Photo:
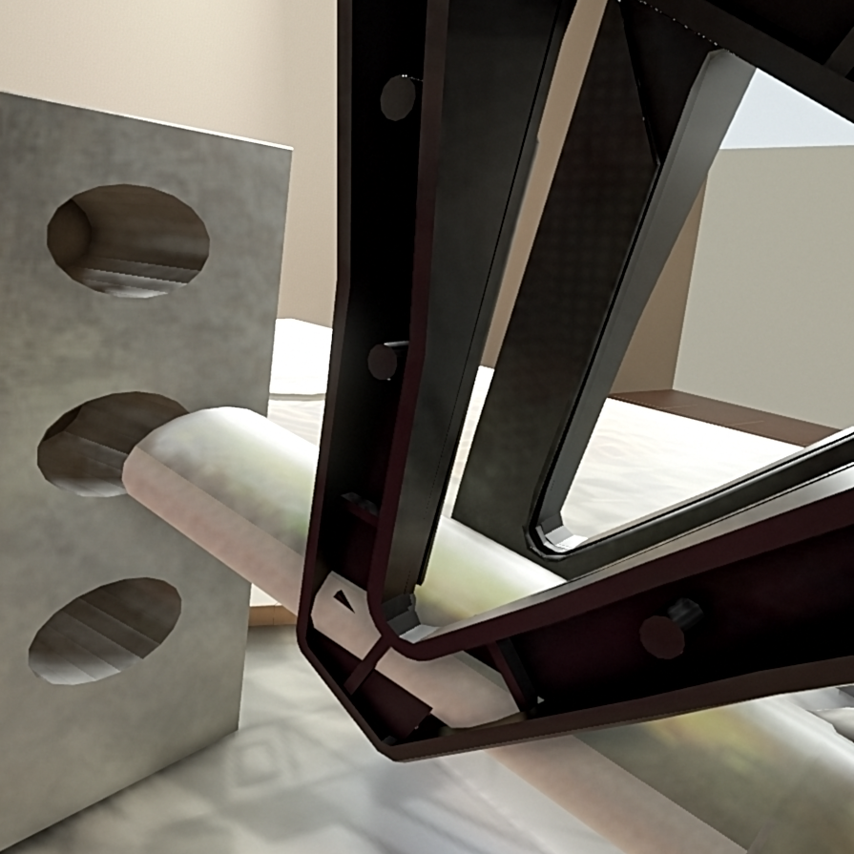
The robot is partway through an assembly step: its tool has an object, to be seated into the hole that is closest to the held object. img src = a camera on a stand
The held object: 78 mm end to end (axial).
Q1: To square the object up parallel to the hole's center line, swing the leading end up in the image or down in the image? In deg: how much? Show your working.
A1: Leading end at x=199, y=453
50 mm back along its center line: x=587, y=694
If it were straight, that would be at x=618, y=594
The difference has a component of 105.4 px down in the image
At about 12.13 px/mm, that's 105.4 / 12.13 = 8.7 mm
Its rear end leans asin(8.7 / 50) = 10° that way, so its leading end points up in the image
Final answer: Down, 10 deg
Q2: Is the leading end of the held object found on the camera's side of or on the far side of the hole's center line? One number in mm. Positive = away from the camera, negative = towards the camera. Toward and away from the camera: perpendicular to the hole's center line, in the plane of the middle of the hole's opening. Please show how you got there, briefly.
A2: Leading end at x=199, y=453, hole at x=122, y=444
Gap along the axis ≈ 15.0 mm
Pushed straight in, it lands at x=120, y=427
Its miss has a component of 7.5 px towards the camera
Scale that way ≈ 5.71 px/mm
Offset = 7.5 / 5.71 = 1.3 mm
Final answer: -1.3
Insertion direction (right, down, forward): [-0.72, -0.19, 0.66]
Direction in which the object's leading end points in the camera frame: [-0.68, -0.36, 0.63]
